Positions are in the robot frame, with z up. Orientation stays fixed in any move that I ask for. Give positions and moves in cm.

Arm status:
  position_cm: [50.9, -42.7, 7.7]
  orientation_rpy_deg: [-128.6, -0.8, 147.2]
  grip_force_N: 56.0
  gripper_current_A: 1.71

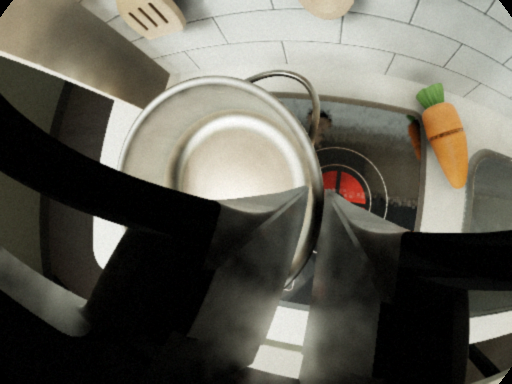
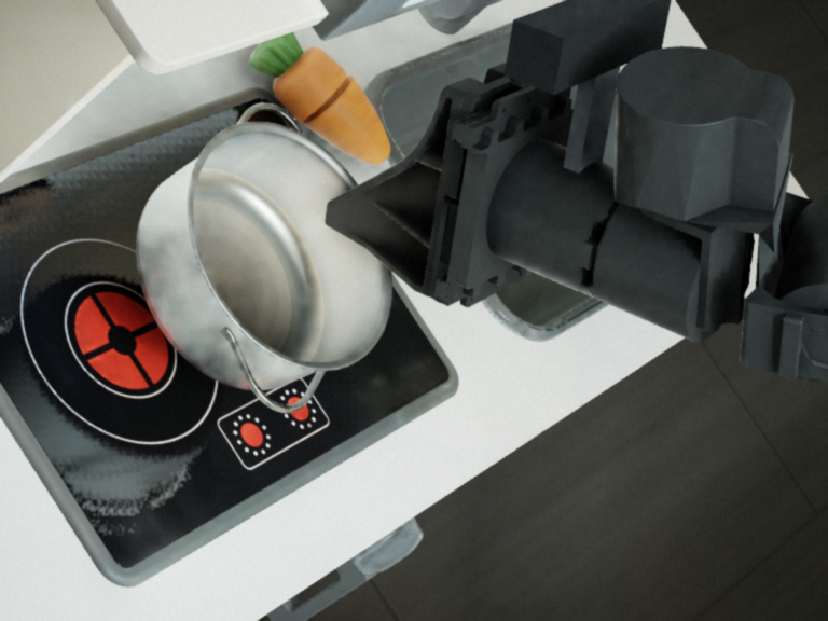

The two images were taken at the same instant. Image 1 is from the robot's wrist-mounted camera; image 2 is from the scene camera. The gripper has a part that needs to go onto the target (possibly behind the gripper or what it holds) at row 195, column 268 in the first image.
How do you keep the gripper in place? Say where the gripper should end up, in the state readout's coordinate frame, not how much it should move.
[50.9, -42.7, 7.7]
